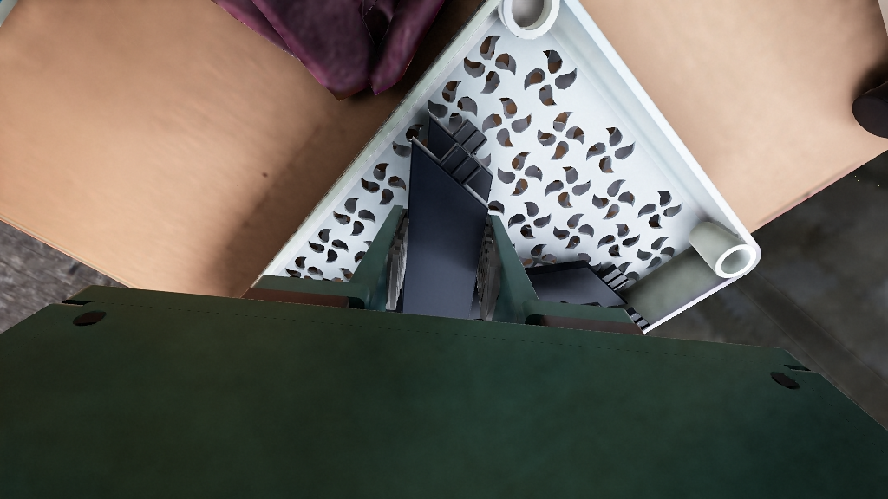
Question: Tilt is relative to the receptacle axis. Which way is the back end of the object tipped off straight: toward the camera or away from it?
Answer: The back end is tipped toward the camera.
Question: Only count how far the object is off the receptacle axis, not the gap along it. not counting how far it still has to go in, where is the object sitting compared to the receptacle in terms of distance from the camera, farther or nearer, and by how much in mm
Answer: farther, 1.6 mm
